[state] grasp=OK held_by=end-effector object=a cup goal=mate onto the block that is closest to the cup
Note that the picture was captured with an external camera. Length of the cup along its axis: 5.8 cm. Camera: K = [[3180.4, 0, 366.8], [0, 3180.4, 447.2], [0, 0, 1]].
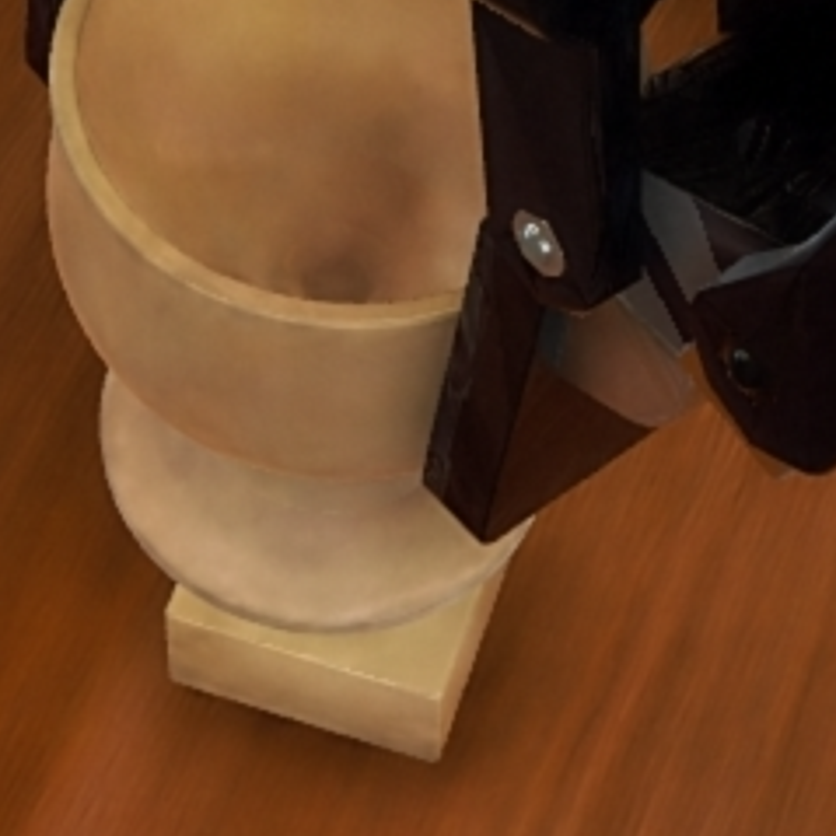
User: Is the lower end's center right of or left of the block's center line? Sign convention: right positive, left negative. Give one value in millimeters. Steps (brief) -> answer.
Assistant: Lower end at (327, 438), block at (349, 533)
Gap along the axis ≈ 24.8 mm
Pushed straight on, it lands at (322, 566)
Its miss has a component of 25.6 px left
Scale that way ≈ 10.07 px/mm
Offset = 25.6 / 10.07 = 2.5 mm
=> -2.5
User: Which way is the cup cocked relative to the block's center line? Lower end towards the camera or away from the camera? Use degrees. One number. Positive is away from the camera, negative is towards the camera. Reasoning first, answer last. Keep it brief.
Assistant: If it were straight, the cup would be seen about 31° from end-on
It's seen about 30° from end-on
Its rear end leans 31 - 30 = 1° towards the camera, so its lower end points away from the camera
=> +1
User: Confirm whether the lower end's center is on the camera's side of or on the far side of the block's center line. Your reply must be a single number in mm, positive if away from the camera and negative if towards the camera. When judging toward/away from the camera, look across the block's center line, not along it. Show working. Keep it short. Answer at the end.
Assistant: Lower end at (327, 438), block at (349, 533)
Gap along the axis ≈ 24.8 mm
Pushed straight on, it lands at (322, 566)
Its miss has a component of 34.3 px towards the camera
Scale that way ≈ 8.83 px/mm
Offset = 34.3 / 8.83 = 3.9 mm
=> -3.9
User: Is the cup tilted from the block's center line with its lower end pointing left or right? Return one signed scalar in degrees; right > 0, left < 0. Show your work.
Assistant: Lower end at (327, 438)
50 mm back along its center line: (349, 125)
If it were straight, that would be at (338, 114)
The difference has a component of 11.0 px right
At about 12.71 px/mm, that's 11.0 / 12.71 = 0.9 mm
Its rear end leans asin(0.9 / 50) = 1° that way, so its lower end points left
=> -1
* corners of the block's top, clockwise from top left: (259, 373), (532, 455), (444, 702), (160, 613)
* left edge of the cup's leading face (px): (102, 427)
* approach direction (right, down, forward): [-0.03, 0.51, 0.86]
